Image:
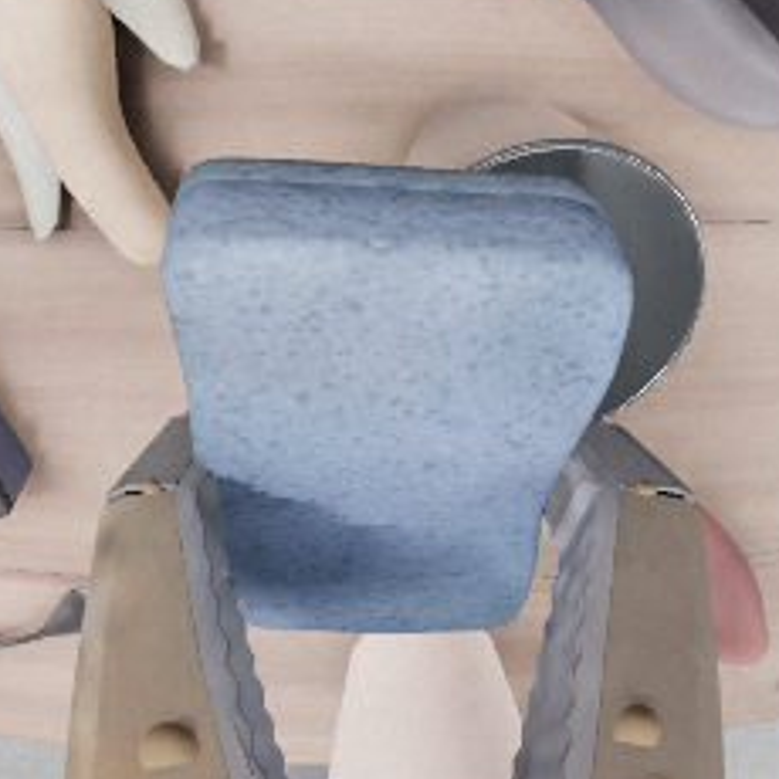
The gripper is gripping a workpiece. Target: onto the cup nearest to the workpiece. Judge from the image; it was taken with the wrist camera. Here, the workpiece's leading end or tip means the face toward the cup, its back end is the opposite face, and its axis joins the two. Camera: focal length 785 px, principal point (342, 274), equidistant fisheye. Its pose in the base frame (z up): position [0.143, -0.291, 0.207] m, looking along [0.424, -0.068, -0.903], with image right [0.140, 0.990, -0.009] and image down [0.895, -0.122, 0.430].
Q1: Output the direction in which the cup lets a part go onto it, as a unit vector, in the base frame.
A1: [0.00, 0.00, -1.00]
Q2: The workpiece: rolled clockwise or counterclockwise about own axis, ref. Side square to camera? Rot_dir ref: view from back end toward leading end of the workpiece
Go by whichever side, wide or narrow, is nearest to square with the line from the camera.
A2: Clockwise
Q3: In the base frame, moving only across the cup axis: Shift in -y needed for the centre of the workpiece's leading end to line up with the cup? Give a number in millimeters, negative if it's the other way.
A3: -36
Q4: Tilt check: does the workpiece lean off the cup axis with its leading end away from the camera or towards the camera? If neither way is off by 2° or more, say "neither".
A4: Towards
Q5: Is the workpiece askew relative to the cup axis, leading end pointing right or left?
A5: Right
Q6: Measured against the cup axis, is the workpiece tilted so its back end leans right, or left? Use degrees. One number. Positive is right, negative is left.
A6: -4
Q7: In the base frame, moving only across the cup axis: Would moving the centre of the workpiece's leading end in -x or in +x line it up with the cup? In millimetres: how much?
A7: 10 mm -x
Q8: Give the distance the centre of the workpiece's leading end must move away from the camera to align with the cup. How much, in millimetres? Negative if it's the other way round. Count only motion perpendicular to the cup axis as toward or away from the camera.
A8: -5
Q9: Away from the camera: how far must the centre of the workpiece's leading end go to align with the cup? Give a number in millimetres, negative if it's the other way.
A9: -5
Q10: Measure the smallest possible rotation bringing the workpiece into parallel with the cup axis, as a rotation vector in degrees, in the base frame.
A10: [-2, -15, 0]
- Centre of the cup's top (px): (554, 302)
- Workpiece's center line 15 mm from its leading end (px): (386, 484)
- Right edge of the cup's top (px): (709, 258)
